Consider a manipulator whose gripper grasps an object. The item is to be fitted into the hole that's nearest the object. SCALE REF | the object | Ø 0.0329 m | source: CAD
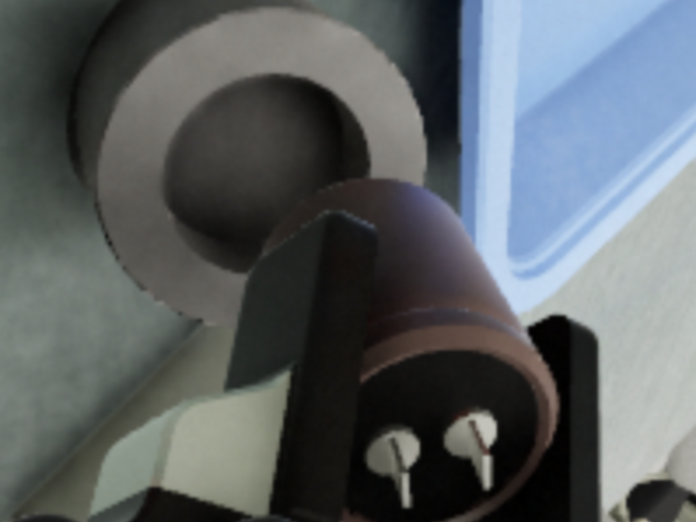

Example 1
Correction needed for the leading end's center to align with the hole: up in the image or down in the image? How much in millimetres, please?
up, 8.7 mm
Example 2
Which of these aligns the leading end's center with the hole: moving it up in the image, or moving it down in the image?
up
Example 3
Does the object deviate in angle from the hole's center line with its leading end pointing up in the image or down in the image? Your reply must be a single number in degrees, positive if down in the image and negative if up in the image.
-8
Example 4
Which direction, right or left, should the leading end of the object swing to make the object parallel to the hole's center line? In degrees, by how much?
left, 7°
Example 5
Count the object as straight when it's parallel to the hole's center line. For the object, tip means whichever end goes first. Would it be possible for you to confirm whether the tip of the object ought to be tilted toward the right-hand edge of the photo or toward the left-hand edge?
It ought to be tilted toward the left-hand edge.
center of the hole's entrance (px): [270, 178]
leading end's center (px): [363, 271]
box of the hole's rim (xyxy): [162, 74, 370, 274]
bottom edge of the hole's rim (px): [275, 274]
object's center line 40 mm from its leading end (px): [435, 451]
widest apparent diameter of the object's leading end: 219 px
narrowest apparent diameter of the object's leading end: 179 px
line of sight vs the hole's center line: 24°
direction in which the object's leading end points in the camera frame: [-0.25, -0.49, 0.83]
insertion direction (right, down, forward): [-0.36, -0.36, 0.86]
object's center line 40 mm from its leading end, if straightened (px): [473, 407]
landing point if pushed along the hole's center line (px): [322, 220]
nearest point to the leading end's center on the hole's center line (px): [306, 225]
